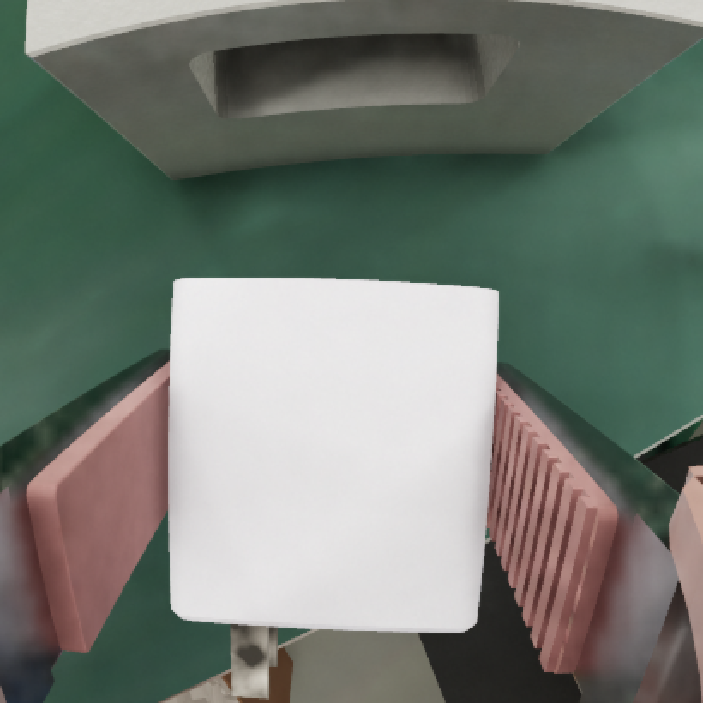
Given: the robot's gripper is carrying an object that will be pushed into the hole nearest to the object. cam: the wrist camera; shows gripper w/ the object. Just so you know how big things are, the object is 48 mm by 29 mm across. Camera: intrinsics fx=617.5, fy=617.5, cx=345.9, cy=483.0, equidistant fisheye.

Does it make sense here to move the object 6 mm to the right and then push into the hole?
Not yet. Tilt the object's tail end 7.2 degrees to the right and 5.8 degrees away from the viewer, pivoting on its leading end. Then make that move, and slide it straight in.

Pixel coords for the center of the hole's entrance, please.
(354, 76)

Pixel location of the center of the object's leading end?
(337, 295)

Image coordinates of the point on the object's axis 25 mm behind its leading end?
(331, 448)

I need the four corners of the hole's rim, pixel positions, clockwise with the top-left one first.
(183, 56), (526, 36), (480, 103), (220, 121)

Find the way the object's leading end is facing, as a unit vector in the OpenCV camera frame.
[0.04, -0.99, -0.15]

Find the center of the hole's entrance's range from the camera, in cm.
11.1 cm

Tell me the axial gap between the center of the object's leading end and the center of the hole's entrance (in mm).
38 mm

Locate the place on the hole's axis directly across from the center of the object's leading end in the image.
(375, 292)

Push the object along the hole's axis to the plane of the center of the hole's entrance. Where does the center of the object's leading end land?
(317, 78)
